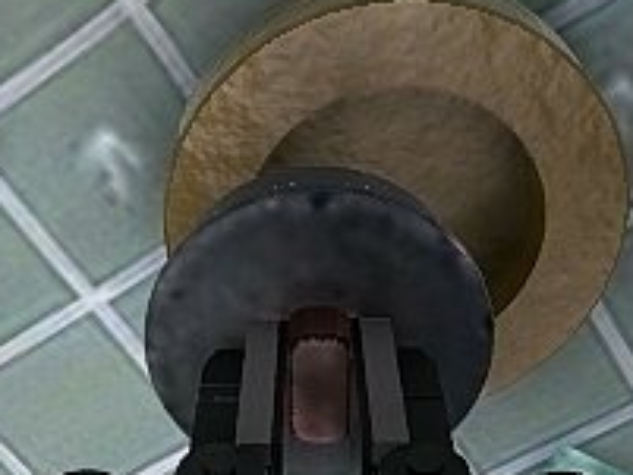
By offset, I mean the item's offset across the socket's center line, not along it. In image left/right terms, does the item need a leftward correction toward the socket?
No
